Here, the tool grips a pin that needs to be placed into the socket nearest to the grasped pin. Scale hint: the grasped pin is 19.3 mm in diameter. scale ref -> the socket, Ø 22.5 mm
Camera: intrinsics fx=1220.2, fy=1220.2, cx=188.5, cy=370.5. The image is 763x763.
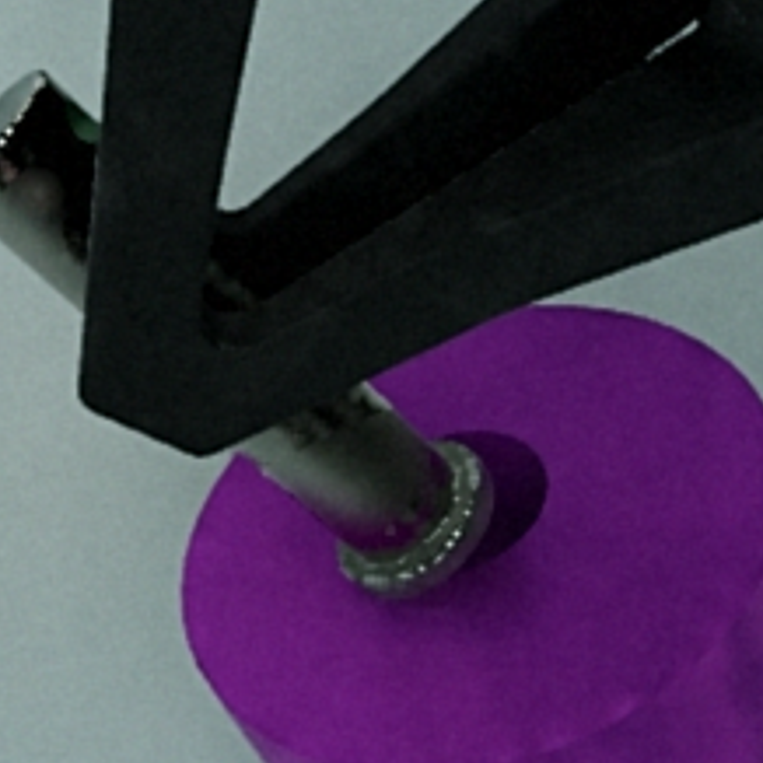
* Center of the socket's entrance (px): [451, 499]
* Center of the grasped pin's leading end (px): [422, 526]
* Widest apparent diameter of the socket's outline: 194 px
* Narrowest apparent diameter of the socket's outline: 133 px
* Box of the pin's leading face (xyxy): [353, 455, 496, 601]
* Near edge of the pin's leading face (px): [445, 582]
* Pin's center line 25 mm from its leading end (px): [276, 391]
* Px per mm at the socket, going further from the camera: 5.9
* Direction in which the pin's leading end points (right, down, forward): [0.68, 0.60, 0.42]
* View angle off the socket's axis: 47°
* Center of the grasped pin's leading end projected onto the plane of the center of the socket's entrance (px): [436, 554]
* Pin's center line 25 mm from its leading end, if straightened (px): [340, 361]
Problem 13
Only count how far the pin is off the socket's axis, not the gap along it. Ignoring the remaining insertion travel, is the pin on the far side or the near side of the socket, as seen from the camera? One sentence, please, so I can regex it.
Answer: It is on the near side.
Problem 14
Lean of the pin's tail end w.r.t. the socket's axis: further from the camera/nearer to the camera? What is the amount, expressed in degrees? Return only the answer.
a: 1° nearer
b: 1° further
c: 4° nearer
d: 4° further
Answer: d
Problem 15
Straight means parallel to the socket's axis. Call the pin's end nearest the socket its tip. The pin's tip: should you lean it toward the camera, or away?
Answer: away
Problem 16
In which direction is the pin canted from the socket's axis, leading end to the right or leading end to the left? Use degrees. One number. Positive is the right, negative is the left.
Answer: +17
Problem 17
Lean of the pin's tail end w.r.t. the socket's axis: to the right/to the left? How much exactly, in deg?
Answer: Left, 17°
